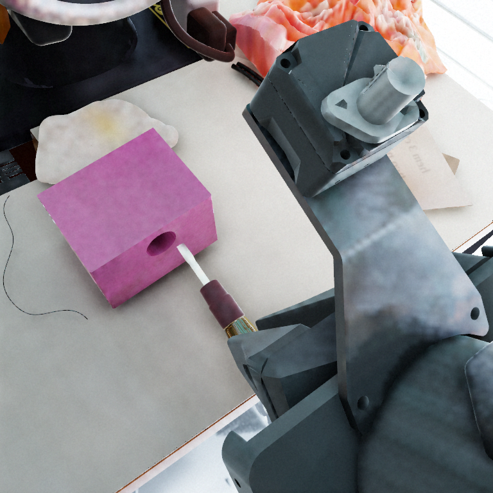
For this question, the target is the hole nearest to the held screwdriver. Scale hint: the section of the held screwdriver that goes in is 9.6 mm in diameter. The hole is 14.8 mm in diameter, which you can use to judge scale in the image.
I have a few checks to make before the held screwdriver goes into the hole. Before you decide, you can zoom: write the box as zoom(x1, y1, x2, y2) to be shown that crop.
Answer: zoom(120, 200, 230, 310)
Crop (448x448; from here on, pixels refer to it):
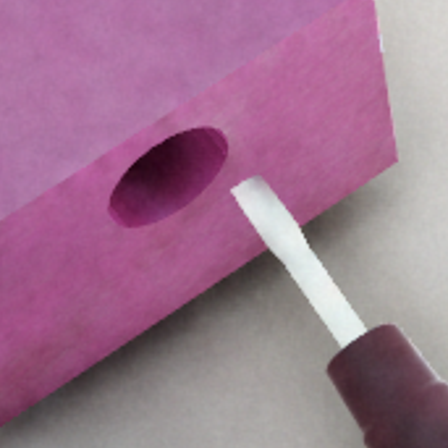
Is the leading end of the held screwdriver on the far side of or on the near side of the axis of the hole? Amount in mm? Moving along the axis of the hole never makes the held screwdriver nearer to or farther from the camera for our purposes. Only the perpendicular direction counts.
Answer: Far side, 7.2 mm
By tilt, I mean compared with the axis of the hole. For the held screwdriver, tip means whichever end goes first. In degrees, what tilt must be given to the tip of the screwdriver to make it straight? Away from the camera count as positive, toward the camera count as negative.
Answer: +9°
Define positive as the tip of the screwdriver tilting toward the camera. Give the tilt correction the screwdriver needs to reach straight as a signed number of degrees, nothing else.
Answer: -9
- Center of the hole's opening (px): [169, 177]
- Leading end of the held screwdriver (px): [245, 182]
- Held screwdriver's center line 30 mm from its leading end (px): [401, 406]
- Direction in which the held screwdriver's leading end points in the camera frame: [-0.57, -0.79, 0.23]
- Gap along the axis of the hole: 2.2 mm
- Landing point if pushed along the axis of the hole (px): [233, 167]
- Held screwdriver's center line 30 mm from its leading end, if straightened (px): [407, 386]
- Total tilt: 10°
